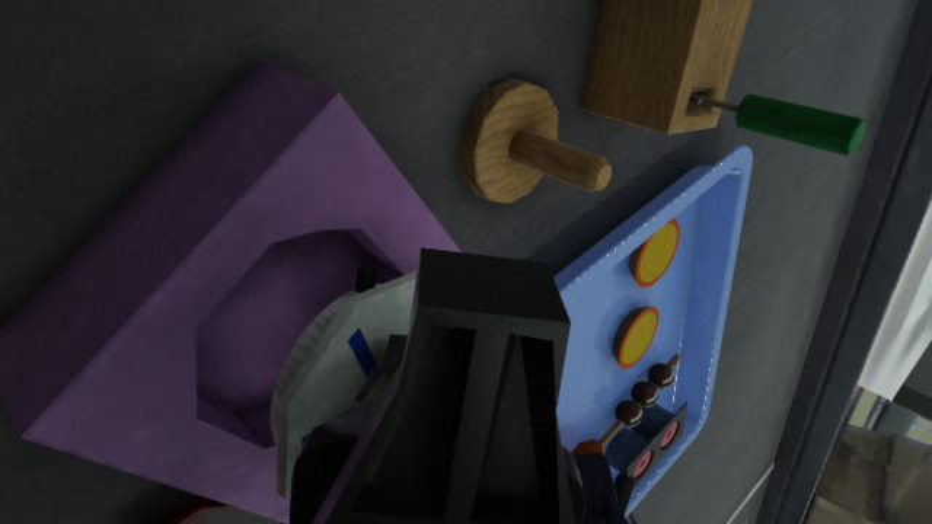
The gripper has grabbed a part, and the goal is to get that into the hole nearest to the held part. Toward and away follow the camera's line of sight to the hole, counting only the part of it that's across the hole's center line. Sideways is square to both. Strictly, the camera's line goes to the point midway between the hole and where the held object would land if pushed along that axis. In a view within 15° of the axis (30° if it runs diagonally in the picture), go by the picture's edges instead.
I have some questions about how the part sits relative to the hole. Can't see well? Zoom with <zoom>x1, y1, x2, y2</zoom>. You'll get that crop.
<zoom>90, 84, 530, 524</zoom>
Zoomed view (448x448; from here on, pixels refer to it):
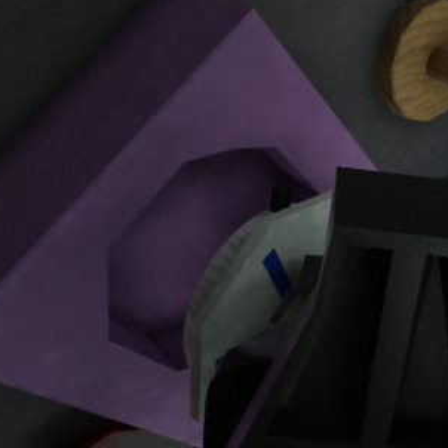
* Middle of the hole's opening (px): (225, 261)
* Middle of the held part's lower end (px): (262, 294)
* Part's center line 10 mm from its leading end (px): (285, 308)
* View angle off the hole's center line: 44 deg
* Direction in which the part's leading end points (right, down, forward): [-0.80, -0.34, 0.49]
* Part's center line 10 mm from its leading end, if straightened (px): (280, 310)
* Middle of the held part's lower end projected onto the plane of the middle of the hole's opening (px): (231, 267)
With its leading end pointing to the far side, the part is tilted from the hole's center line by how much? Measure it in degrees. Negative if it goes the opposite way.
-7
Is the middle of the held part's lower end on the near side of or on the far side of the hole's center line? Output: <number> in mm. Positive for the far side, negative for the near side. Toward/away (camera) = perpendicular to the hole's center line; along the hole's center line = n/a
4
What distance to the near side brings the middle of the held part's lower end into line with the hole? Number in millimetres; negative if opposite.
4
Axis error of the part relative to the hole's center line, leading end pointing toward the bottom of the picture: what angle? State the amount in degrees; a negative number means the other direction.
9
